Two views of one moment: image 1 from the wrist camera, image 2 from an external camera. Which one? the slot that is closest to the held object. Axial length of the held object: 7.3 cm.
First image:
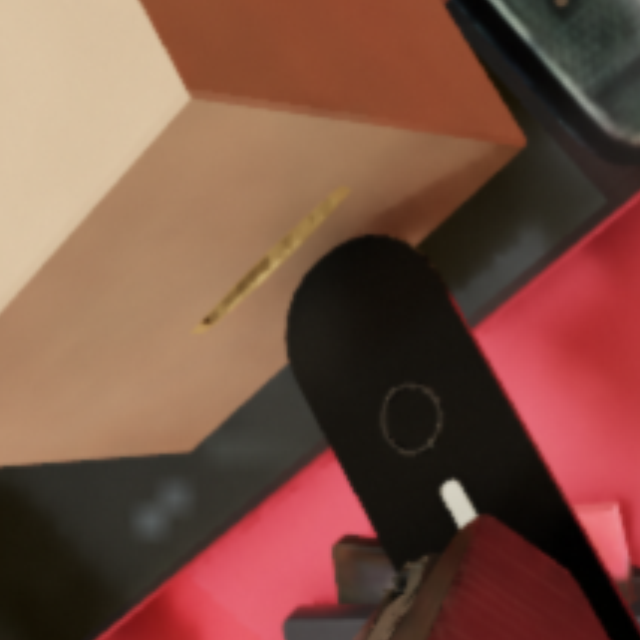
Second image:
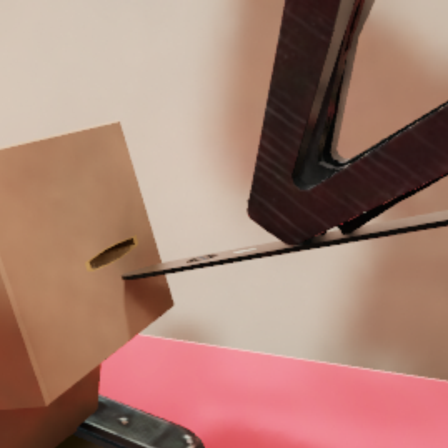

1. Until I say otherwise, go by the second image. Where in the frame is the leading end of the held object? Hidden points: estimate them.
(128, 274)
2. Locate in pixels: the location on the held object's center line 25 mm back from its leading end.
(236, 255)
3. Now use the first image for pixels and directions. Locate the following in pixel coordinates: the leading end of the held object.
(326, 256)
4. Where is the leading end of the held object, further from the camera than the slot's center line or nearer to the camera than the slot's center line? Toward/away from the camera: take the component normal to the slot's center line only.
further
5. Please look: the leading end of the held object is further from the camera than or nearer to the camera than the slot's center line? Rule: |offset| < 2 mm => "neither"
further
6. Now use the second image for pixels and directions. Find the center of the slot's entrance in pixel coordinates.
(113, 253)
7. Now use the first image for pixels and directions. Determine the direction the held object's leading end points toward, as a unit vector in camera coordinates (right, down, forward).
[-0.43, -0.85, 0.32]
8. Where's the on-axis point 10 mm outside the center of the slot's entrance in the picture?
(317, 354)
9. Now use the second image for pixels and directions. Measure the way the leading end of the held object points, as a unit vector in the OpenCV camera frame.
[-0.81, 0.13, 0.57]
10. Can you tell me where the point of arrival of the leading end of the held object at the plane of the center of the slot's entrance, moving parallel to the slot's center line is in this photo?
(126, 274)
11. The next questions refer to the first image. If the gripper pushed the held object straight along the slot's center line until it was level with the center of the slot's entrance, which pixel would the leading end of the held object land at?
(323, 250)
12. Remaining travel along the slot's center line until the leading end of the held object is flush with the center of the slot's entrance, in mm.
0.6 mm
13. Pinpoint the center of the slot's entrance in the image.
(269, 263)
